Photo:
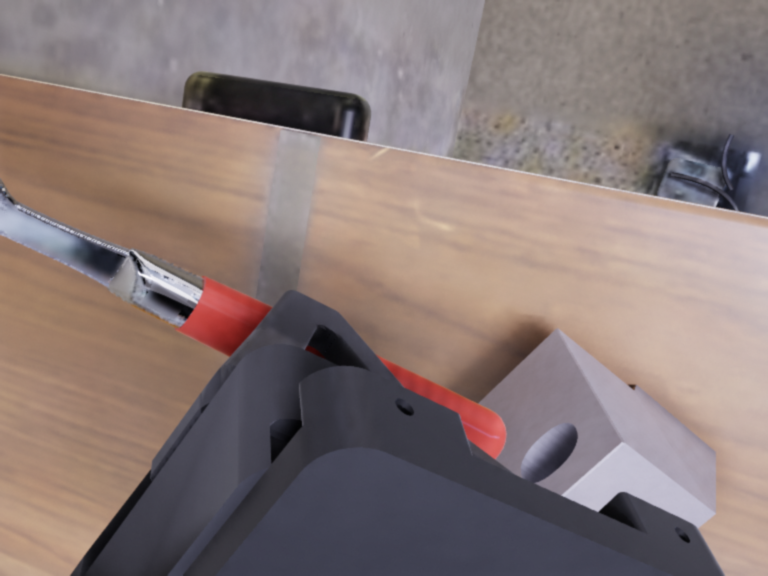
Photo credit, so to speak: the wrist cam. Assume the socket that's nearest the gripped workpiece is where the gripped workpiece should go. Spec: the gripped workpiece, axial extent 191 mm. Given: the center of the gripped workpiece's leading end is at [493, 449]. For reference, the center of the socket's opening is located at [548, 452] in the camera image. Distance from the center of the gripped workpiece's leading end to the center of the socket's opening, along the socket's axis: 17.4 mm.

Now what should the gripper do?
Tilt the gripped workpiece's tail end 7.8° toward the top of the picture and 3.6° away from the viewer, pivoting on its leading end. Move the gripped workpiece 7.6 mm toward the top of the picture and 4.3 mm away from the viewer. Then guide it straight in.
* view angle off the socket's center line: 53.6°
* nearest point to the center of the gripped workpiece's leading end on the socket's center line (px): [503, 419]
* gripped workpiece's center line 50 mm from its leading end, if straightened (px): [344, 343]
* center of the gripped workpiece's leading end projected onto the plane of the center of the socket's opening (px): [540, 482]
